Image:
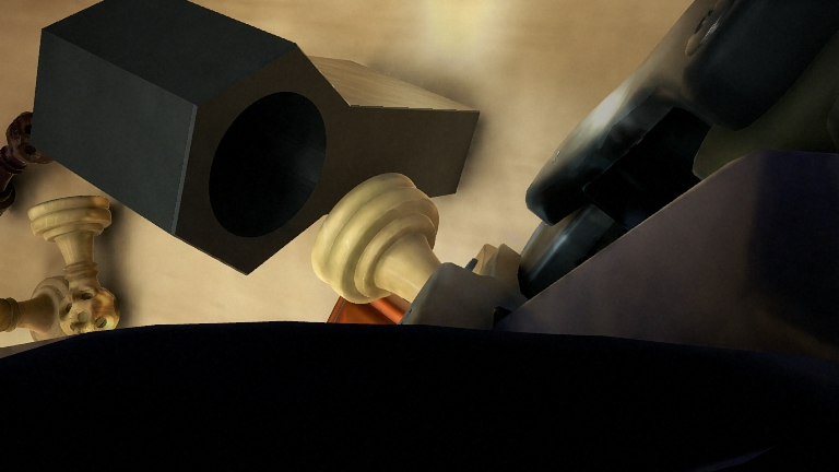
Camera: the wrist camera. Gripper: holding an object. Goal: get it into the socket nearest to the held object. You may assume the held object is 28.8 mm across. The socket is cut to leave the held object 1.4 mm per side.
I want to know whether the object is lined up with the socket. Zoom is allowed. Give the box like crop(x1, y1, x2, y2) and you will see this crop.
crop(150, 30, 520, 400)
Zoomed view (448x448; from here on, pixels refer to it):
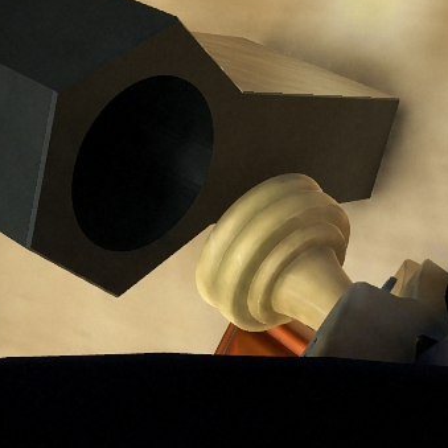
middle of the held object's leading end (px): (260, 240)
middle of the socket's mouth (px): (147, 165)
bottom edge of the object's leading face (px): (211, 303)
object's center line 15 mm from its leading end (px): (315, 289)
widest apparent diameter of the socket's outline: 188 px
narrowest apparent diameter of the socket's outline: 126 px
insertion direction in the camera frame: [-0.78, -0.40, 0.48]
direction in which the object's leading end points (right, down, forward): [-0.66, -0.57, 0.49]
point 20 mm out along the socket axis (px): (234, 210)
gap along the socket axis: 14.7 mm
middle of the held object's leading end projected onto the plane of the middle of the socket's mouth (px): (201, 209)
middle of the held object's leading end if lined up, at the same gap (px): (210, 198)

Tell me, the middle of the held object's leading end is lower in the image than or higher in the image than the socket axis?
lower

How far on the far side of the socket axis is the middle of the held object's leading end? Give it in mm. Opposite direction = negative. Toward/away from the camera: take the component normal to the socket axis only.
18.8

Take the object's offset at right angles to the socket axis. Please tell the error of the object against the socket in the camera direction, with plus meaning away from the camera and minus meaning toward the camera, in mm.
+18.8 mm

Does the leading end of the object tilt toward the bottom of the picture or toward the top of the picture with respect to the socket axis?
up

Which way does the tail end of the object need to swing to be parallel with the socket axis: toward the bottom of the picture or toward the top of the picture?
up
